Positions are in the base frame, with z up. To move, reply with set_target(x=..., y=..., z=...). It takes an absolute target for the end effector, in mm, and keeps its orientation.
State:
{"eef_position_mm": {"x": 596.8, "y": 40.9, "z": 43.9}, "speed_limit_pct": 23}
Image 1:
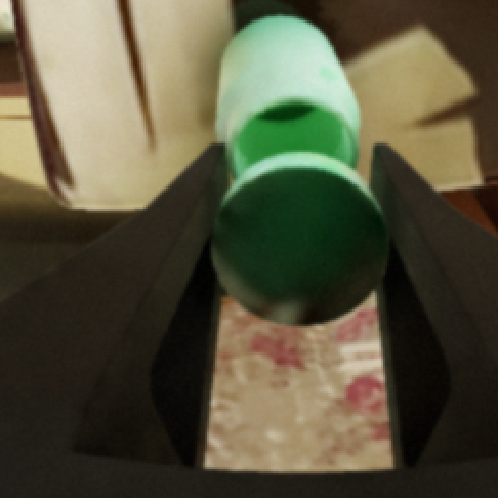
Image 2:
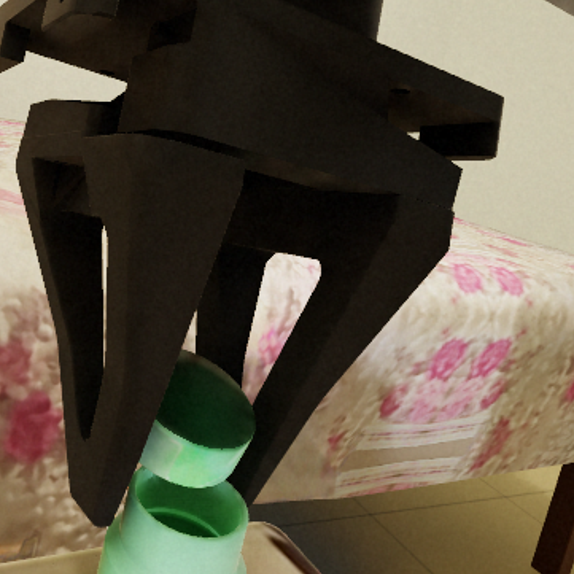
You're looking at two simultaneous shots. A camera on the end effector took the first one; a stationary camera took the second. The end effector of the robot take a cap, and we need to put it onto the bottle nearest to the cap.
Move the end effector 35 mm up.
set_target(x=596.8, y=40.9, z=78.9)
